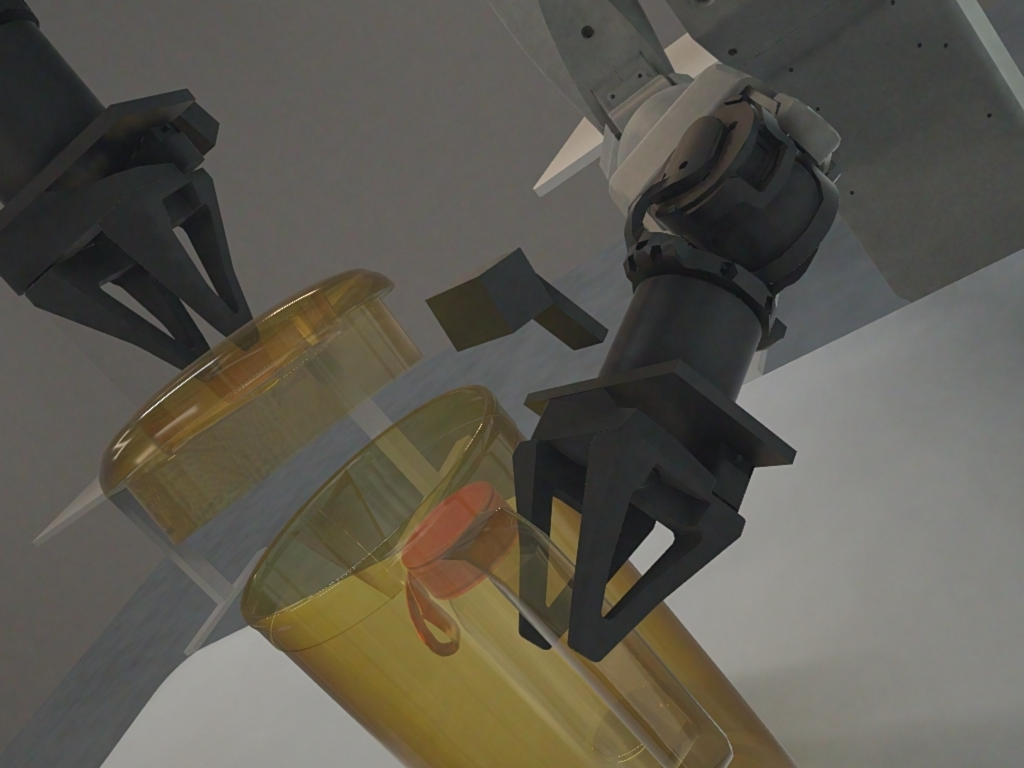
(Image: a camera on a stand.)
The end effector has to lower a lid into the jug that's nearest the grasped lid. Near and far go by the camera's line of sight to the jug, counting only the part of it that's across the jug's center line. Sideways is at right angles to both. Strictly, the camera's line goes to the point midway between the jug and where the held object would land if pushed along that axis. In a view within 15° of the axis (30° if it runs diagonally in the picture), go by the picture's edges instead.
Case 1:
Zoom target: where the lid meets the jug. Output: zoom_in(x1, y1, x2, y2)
zoom_in(0, 168, 600, 768)
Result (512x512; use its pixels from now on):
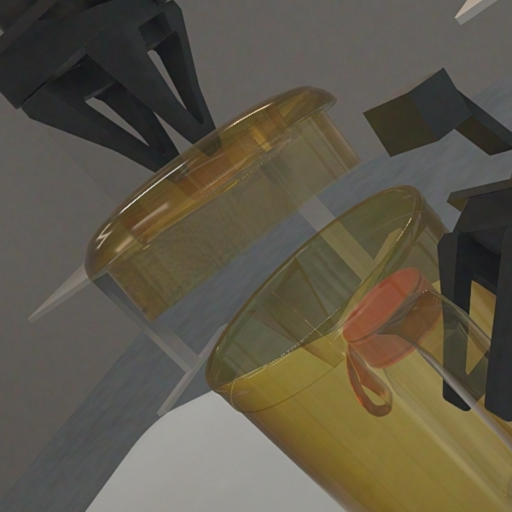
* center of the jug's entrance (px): (310, 278)
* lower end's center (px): (258, 239)
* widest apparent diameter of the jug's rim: 274 px
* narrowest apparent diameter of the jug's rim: 69 px
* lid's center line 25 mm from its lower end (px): (228, 200)
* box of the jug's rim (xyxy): [208, 187, 413, 382]
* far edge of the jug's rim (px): (289, 257)
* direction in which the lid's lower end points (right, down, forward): [0.60, 0.79, 0.09]
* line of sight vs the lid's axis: 89°
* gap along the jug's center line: 37.0 mm
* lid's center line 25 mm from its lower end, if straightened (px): (224, 203)
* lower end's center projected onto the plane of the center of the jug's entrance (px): (306, 289)

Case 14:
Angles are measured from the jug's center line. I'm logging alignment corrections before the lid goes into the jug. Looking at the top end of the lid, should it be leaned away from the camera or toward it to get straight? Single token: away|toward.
toward

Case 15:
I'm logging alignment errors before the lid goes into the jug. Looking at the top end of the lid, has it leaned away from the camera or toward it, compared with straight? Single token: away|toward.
away

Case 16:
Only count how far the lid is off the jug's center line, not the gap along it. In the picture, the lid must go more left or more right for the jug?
More right

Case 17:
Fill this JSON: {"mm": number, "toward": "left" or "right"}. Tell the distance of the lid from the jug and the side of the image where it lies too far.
{"mm": 5.4, "toward": "left"}

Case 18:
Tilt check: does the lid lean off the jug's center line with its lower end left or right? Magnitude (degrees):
5° left

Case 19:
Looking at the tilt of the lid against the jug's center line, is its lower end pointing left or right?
left

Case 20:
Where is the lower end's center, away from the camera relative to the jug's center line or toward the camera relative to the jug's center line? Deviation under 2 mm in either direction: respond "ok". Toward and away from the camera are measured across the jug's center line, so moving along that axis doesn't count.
toward

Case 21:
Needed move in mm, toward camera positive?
-10.9 mm
